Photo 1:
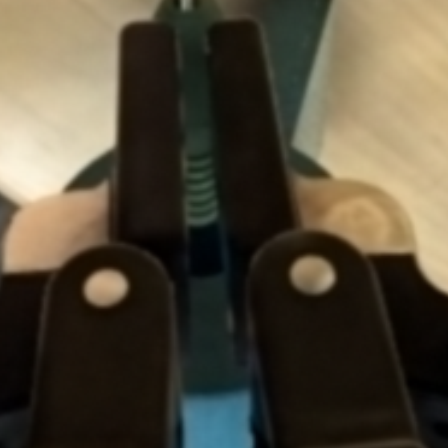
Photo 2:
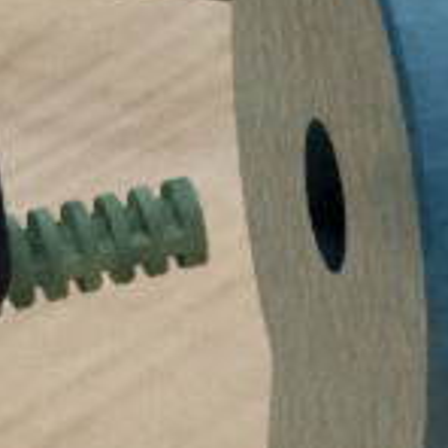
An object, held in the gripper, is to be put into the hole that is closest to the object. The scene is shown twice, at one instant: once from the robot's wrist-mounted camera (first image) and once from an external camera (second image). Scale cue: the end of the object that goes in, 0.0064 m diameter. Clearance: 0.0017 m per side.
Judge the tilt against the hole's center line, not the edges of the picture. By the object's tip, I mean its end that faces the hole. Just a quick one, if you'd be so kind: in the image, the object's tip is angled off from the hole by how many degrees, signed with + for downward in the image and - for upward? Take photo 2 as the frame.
-5.0°
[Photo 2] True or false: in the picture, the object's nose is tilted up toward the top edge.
True
